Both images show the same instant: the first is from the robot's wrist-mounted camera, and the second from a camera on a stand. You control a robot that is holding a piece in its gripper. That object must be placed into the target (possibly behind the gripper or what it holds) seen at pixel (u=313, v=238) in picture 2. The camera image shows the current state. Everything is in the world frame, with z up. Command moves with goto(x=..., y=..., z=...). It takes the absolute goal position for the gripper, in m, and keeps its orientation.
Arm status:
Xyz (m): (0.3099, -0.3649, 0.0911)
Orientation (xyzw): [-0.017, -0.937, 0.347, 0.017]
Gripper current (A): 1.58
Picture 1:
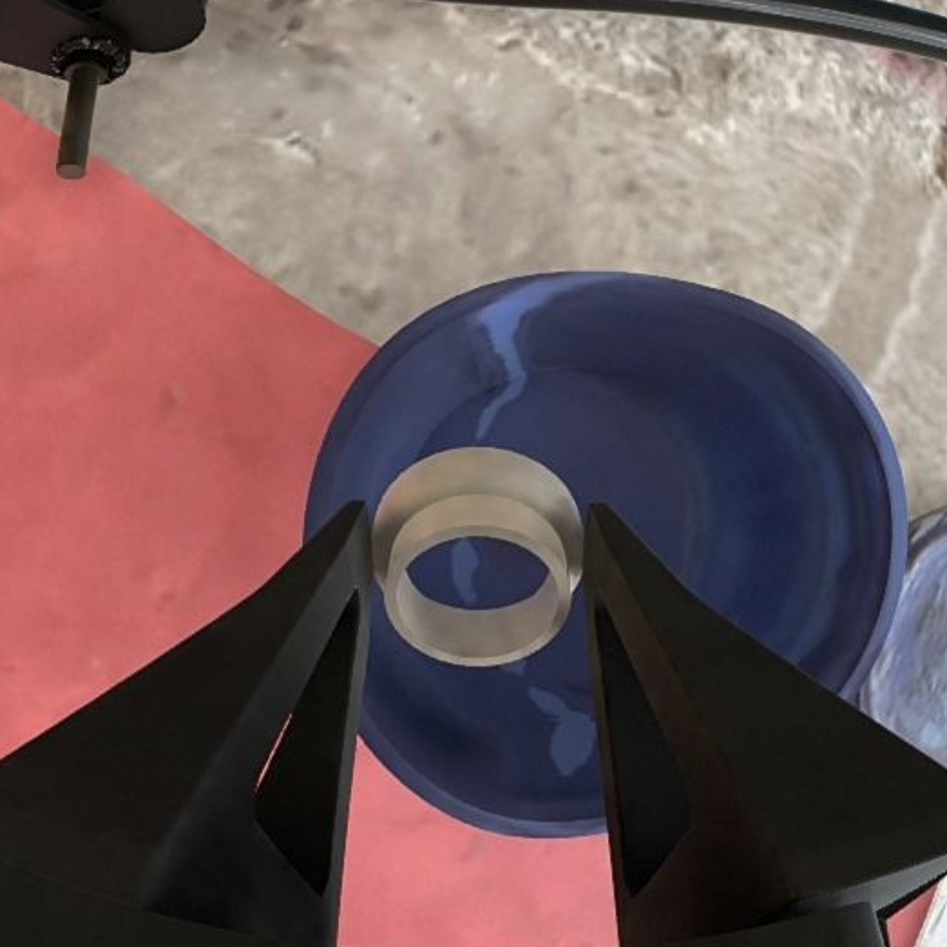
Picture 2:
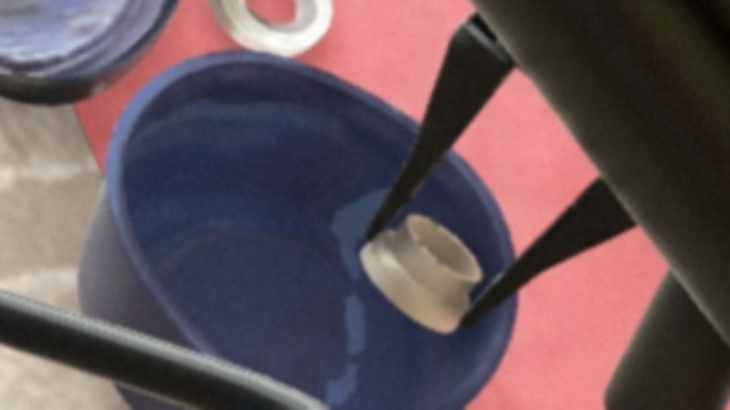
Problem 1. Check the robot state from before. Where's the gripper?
(0.3099, -0.3649, 0.0911)
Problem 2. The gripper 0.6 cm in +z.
goto(x=0.3099, y=-0.3649, z=0.0971)
